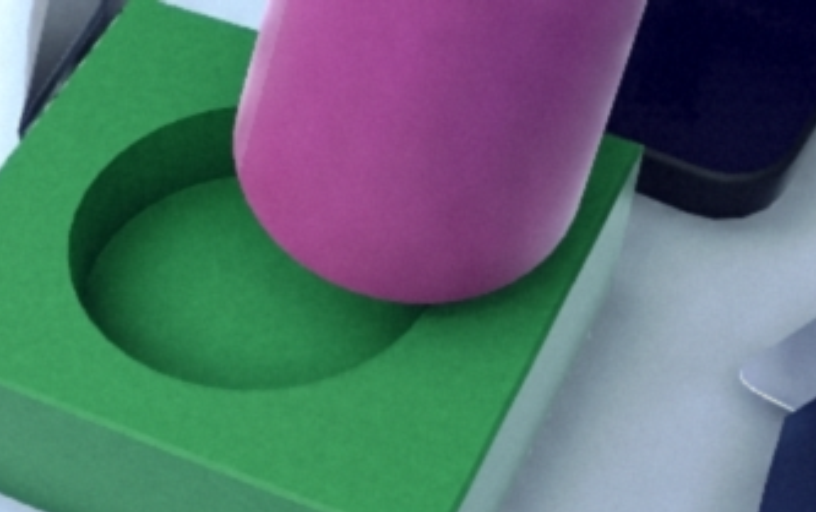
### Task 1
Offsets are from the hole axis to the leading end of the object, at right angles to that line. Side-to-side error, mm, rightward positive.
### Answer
17 mm
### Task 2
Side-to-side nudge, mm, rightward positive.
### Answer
-17 mm
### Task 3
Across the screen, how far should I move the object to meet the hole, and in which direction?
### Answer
17 mm to the left
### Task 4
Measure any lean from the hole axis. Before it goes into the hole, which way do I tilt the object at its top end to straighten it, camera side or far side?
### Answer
Far side
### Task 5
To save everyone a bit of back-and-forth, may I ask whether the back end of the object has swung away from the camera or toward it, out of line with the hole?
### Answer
Toward
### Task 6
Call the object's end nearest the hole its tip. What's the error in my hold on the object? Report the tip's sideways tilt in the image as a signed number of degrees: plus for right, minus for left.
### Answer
-7°
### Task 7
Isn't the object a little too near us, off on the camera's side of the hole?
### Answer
No
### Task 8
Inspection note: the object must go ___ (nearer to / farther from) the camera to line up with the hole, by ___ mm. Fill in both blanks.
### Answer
Nearer to, 5 mm
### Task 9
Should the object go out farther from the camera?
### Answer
No
